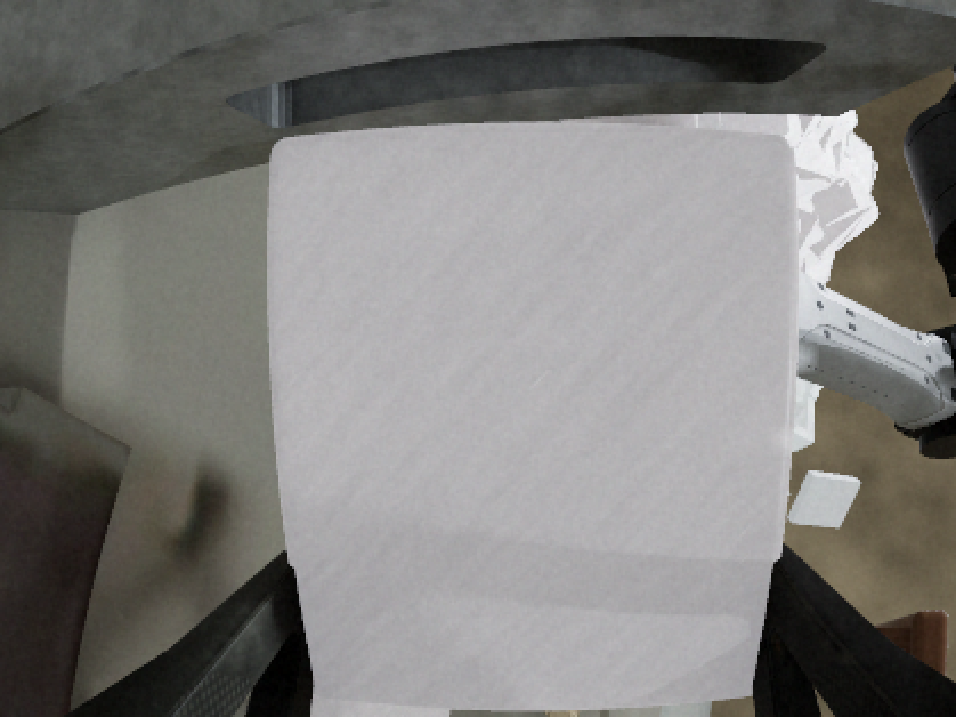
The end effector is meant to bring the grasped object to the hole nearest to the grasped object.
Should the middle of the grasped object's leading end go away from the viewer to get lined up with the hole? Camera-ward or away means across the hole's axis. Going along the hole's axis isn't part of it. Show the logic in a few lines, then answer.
Leading end at (532, 134), hole at (528, 69)
Gap along the axis ≈ 7.8 mm
Pushed straight in, it lands at (527, 89)
Its miss has a component of 20.0 px away from the viewer
Scale that way ≈ 1.96 px/mm
Offset = 20.0 / 1.96 = 10.2 mm
Answer: no

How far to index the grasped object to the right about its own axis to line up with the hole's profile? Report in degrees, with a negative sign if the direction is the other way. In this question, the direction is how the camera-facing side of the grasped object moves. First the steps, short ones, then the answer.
Across its leading end, its midline runs from (289, 148) to (775, 146)
Matched to the hole, that would run from (288, 148) to (775, 146)
So it's rolled about 0°
Answer: 0

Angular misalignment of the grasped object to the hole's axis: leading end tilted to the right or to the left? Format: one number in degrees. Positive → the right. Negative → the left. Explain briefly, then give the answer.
Leading end at (532, 134)
50 mm back along its center line: (533, 440)
If it were straight, that would be at (561, 435)
The difference has a component of 27.6 px to the left
At about 6.04 px/mm, that's 27.6 / 6.04 = 4.6 mm
Its back end leans asin(4.6 / 50) = 5° that way, so its leading end points to the right
Answer: 5

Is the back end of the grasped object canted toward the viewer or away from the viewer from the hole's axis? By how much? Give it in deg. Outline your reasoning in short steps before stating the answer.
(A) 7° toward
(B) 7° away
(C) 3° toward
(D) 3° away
Leading end at (532, 134)
50 mm back along its center line: (533, 440)
If it were straight, that would be at (561, 435)
The difference has a component of 5.1 px toward the viewer
At about 1.68 px/mm, that's 5.1 / 1.68 = 3.0 mm
Its back end leans asin(3.0 / 50) = 3° that way, so its leading end points away from the viewer
Answer: C
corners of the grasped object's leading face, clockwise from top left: (269, 135), (795, 133), (758, 157), (307, 159)
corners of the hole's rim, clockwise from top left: (217, 99), (834, 44), (777, 84), (276, 130)
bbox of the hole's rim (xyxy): [217, 44, 834, 130]
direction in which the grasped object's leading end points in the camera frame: [0.00, -0.99, -0.12]
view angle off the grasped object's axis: 73°
